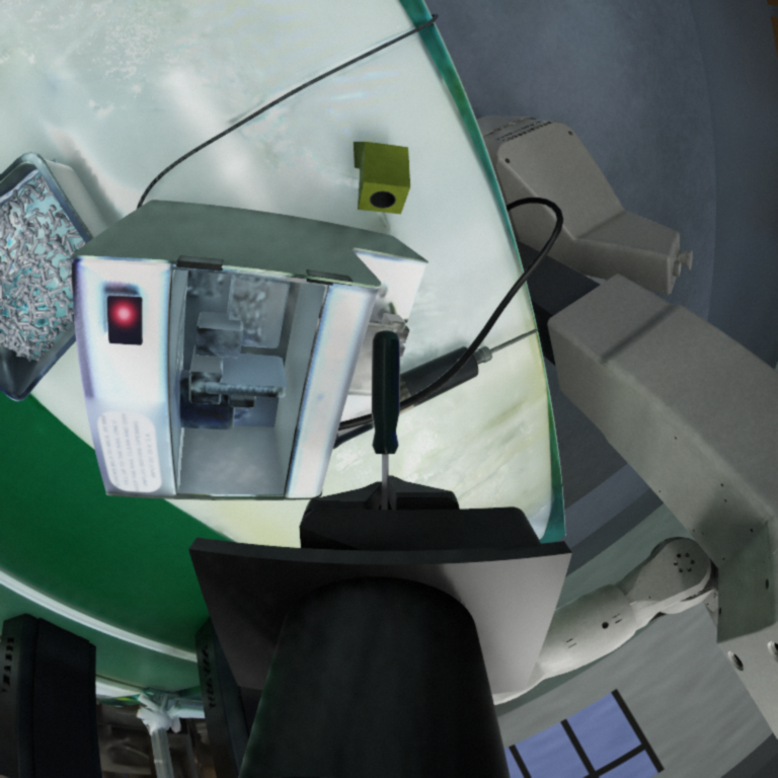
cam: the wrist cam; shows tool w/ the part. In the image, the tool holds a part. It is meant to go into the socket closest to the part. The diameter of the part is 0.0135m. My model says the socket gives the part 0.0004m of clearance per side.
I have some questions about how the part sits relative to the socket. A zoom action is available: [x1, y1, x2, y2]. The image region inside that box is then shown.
[180, 150, 530, 500]
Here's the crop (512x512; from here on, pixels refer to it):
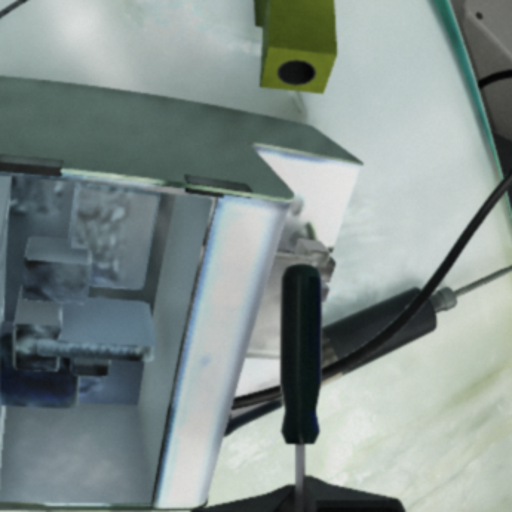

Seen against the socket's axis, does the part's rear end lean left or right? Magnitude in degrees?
0°

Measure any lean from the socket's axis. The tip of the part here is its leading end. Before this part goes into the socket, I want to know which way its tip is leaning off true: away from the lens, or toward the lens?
Toward the lens

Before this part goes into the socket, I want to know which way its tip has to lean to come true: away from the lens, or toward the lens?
Away from the lens

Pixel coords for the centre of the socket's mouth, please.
x=296, y=72

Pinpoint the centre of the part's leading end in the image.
x=301, y=265

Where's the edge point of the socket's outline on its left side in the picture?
x=278, y=73

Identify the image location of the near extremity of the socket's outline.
x=296, y=61

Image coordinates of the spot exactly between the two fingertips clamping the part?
x=300, y=497

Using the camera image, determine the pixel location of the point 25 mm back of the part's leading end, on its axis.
x=300, y=338

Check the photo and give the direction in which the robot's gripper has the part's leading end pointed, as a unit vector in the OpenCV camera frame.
[0.00, -1.00, 0.08]

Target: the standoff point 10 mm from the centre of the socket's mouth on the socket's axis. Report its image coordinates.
x=296, y=90

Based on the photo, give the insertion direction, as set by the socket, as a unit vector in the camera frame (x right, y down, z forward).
[-0.01, -0.97, 0.25]

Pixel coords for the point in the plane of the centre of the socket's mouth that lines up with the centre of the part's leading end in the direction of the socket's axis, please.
x=300, y=73

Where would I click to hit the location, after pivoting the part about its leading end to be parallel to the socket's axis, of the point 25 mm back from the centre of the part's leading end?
x=301, y=336
